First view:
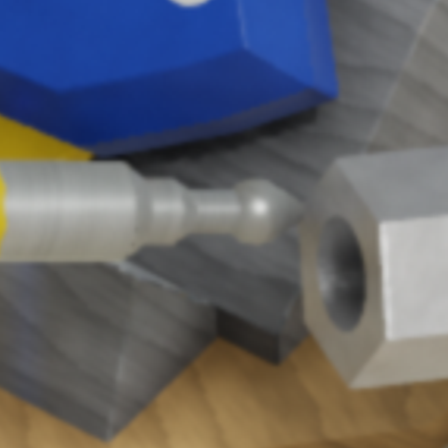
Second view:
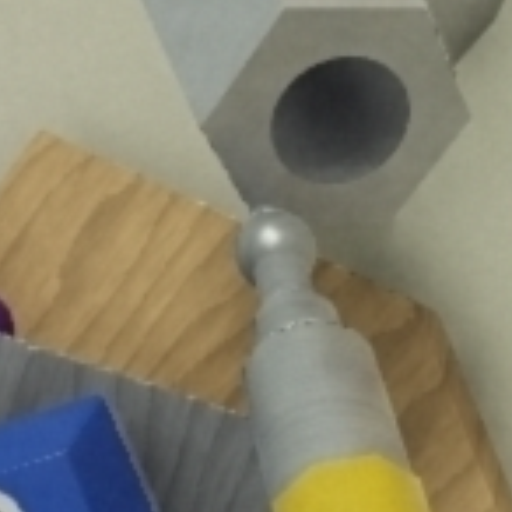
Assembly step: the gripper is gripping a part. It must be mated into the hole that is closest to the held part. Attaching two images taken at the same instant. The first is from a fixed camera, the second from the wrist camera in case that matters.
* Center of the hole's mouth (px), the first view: (341, 273)
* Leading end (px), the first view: (301, 211)
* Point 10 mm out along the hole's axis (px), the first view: (239, 285)
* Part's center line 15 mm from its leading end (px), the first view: (147, 211)
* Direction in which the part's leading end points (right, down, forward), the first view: [0.94, -0.01, 0.35]
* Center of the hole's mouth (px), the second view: (341, 122)
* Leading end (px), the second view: (264, 213)
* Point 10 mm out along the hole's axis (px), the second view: (385, 200)
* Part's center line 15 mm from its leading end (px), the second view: (301, 347)
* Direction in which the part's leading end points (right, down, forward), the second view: [-0.28, -0.71, 0.65]
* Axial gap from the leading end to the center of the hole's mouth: 0.03 cm
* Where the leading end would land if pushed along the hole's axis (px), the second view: (263, 211)
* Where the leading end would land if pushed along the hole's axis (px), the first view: (304, 211)

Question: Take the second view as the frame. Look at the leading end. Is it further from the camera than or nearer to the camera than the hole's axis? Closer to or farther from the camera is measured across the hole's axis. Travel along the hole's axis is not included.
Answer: Further

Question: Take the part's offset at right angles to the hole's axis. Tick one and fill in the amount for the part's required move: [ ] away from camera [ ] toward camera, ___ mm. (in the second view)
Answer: Toward camera, 3.9 mm

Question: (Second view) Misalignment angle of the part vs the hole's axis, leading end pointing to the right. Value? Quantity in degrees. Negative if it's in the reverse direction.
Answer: 5.9

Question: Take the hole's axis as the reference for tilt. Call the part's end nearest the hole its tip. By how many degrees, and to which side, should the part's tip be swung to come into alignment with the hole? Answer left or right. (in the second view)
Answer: 5.9 degrees, left

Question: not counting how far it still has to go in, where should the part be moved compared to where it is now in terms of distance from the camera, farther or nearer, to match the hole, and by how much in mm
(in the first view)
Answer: nearer, 6.7 mm

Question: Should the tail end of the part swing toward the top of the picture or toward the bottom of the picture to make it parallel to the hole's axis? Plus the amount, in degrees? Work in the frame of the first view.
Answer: Down, 5.8°
